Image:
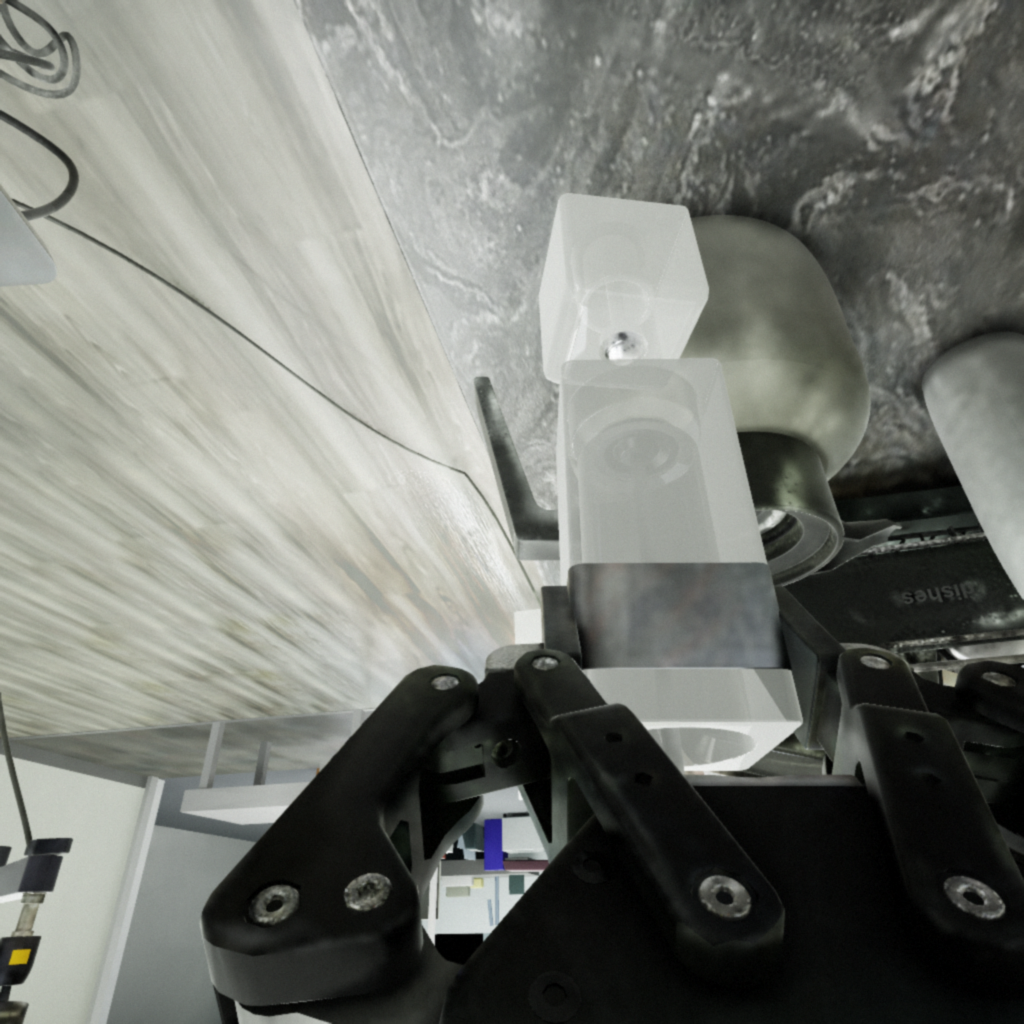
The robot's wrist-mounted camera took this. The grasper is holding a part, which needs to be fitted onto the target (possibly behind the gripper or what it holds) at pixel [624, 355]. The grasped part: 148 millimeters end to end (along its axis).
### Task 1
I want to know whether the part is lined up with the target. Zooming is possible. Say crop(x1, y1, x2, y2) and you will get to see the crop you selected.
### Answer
crop(540, 310, 760, 530)
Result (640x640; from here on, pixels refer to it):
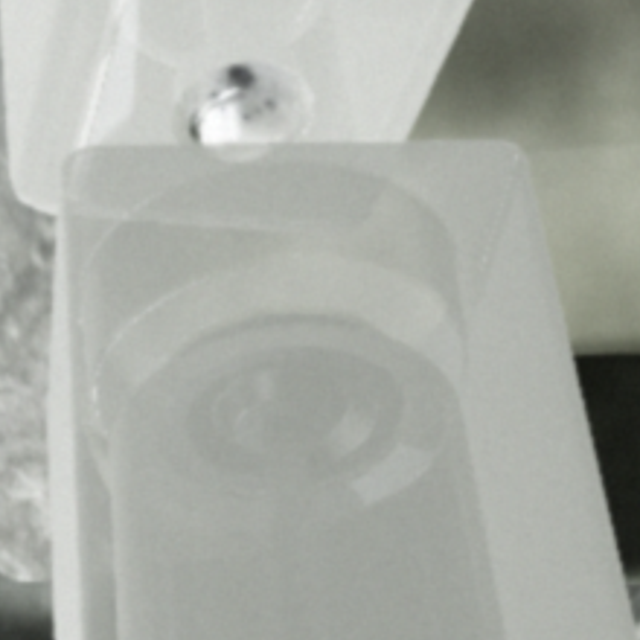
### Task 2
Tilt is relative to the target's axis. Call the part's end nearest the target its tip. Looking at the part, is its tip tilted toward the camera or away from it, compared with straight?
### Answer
away
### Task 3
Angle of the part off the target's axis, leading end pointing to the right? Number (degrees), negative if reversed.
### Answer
1
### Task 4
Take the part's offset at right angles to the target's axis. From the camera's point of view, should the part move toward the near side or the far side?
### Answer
Toward the near side.
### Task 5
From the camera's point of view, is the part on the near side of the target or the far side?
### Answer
The far side.
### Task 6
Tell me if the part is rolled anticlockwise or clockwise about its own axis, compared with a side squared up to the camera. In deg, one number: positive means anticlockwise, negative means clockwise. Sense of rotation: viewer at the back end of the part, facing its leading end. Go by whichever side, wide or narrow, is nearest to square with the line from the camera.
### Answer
-12
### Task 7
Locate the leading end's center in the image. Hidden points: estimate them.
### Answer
(265, 295)
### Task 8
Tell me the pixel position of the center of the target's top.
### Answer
(244, 133)
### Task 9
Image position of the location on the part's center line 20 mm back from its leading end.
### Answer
(283, 440)
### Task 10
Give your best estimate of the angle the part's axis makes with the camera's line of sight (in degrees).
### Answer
49°
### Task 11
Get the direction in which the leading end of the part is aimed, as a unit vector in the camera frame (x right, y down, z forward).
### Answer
[0.01, -0.84, 0.55]
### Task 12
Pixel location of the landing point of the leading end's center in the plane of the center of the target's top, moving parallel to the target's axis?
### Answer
(243, 148)
